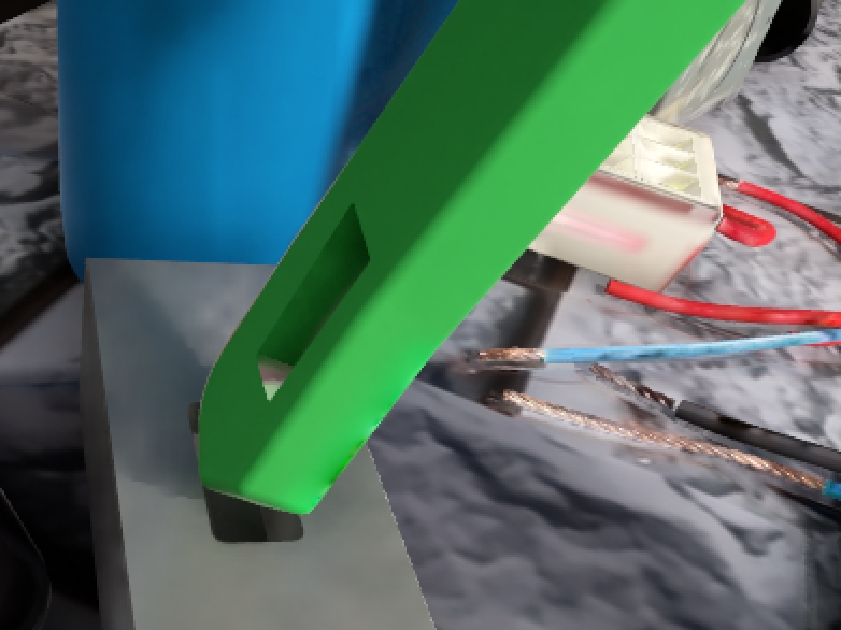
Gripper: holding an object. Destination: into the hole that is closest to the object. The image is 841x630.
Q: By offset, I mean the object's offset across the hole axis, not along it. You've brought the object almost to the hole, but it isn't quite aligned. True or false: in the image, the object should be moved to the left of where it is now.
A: False
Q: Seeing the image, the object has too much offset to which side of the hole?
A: The left
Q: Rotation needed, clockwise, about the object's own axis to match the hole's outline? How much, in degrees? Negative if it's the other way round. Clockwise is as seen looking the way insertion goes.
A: -3.8
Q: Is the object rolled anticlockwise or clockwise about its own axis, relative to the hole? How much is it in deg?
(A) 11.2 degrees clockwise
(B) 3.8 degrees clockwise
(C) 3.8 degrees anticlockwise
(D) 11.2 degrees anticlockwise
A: B
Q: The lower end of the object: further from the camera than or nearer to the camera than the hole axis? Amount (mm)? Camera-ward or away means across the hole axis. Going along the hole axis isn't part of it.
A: 4.0 mm nearer
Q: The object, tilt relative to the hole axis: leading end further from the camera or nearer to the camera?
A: nearer
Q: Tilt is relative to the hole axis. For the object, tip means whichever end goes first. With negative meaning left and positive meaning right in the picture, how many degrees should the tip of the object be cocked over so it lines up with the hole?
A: 20.4°
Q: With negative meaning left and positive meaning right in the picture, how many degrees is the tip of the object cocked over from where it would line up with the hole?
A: -20.4°
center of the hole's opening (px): (242, 467)
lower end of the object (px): (229, 471)
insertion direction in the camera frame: [-0.17, 0.68, 0.72]
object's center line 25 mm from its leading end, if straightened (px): (261, 312)
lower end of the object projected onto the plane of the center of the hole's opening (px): (226, 485)
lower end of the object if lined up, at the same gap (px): (245, 453)
